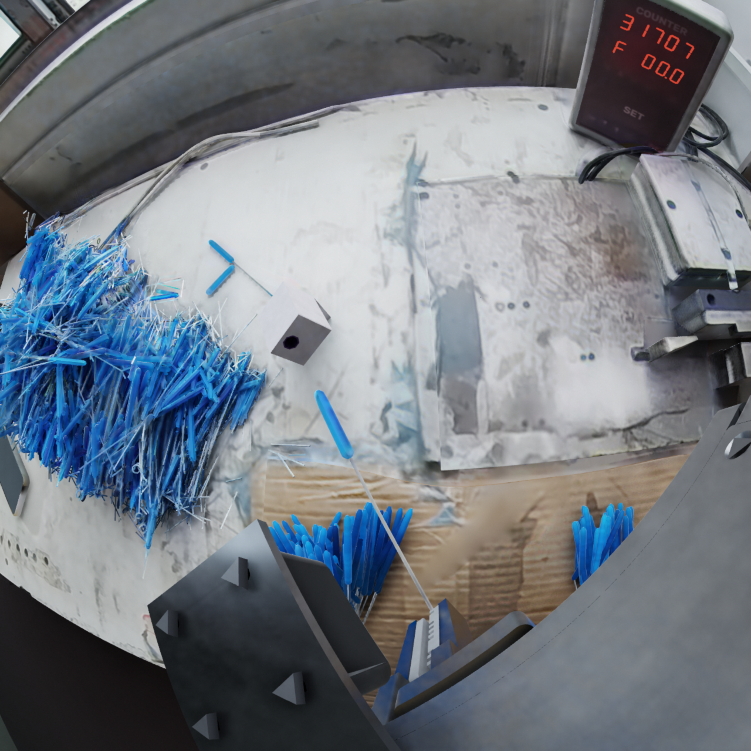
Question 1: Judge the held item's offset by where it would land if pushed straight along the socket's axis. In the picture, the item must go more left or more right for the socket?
More left
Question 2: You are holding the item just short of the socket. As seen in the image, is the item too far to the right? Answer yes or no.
Yes
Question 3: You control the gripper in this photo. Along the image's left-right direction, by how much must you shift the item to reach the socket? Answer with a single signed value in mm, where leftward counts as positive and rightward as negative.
+2.7 mm
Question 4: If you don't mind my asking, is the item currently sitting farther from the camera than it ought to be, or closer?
farther
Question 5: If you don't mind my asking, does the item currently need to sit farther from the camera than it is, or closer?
closer
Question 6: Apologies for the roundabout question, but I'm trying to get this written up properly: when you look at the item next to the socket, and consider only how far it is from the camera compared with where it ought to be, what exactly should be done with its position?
Move it closer to the camera
